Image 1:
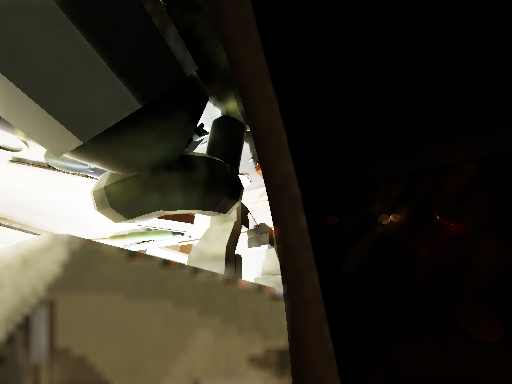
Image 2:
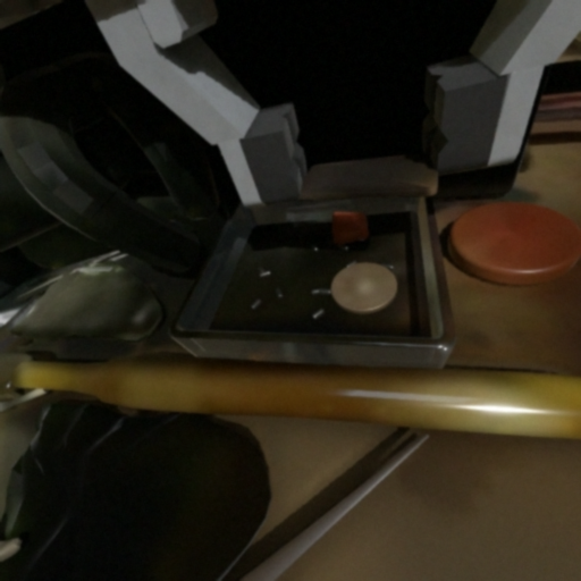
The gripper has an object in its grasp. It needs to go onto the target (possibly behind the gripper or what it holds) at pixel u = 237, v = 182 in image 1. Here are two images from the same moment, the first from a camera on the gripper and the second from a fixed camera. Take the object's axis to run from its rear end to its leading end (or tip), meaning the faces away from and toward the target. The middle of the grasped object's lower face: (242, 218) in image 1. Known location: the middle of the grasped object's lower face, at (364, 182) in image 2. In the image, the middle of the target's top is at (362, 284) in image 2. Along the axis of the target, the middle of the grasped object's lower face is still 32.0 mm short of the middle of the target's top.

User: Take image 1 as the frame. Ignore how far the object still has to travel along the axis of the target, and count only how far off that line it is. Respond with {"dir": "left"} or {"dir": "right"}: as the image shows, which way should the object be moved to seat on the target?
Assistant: {"dir": "left"}

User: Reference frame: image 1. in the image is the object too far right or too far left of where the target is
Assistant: too far right

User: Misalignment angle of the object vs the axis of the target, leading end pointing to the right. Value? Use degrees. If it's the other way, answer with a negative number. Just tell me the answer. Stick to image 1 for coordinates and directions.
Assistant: -1

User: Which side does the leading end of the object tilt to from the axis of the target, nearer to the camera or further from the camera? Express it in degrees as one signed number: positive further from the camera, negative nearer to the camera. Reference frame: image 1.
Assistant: 1

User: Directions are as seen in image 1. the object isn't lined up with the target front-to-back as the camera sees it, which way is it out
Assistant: back, away from the camera

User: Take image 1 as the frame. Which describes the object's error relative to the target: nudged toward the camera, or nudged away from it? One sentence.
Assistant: It's nudged away from the camera.

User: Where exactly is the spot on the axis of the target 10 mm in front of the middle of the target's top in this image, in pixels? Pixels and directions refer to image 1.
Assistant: (237, 192)

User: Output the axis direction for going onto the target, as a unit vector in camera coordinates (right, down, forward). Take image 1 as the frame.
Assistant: [-0.03, -0.83, 0.56]

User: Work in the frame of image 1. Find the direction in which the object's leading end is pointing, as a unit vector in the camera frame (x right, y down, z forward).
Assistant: [-0.06, -0.82, 0.57]

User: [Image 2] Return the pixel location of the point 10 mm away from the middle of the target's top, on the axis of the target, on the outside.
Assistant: (360, 261)

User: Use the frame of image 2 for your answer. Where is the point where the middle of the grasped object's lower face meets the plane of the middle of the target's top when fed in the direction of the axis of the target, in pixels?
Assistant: (371, 275)

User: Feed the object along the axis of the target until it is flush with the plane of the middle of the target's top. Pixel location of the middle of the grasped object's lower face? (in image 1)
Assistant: (242, 183)

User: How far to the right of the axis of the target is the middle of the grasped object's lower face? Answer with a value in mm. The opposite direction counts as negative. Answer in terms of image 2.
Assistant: 3.0

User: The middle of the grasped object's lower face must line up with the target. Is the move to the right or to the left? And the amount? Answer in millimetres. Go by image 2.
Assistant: 3.0 mm left
